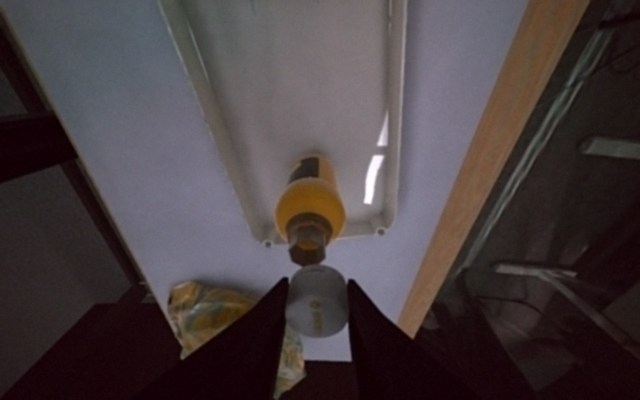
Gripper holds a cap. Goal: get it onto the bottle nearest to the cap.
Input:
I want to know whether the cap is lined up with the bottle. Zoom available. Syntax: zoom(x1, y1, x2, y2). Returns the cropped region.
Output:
zoom(240, 200, 410, 370)
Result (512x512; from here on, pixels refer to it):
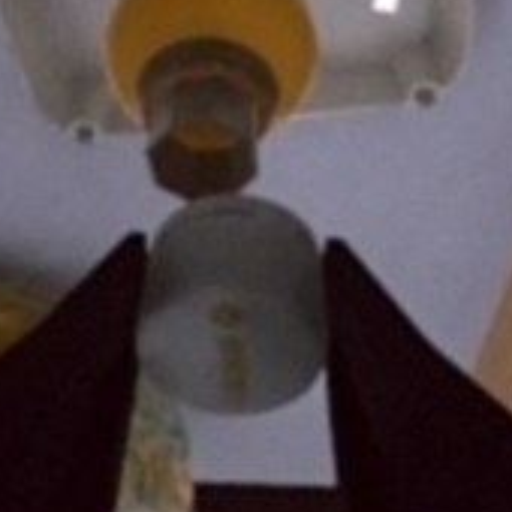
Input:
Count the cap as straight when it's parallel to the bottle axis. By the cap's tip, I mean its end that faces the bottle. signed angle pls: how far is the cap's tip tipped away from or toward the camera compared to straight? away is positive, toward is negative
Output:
+5°
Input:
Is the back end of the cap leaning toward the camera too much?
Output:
Yes
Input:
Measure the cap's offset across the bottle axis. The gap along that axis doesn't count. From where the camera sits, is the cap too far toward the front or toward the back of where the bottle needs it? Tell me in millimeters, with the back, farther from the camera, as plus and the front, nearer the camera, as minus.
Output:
-3.9 mm
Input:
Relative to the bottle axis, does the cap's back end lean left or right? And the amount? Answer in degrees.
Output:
1 deg left
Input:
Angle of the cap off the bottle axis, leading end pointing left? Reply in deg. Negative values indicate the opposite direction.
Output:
-1
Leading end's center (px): (235, 259)
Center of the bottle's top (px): (202, 164)
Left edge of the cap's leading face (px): (149, 255)
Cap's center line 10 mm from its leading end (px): (233, 307)
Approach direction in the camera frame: [0.00, -0.50, 0.86]
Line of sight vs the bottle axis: 45 deg
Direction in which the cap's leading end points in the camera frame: [0.02, -0.42, 0.91]
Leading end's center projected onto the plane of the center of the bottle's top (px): (236, 152)
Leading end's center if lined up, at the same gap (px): (194, 272)
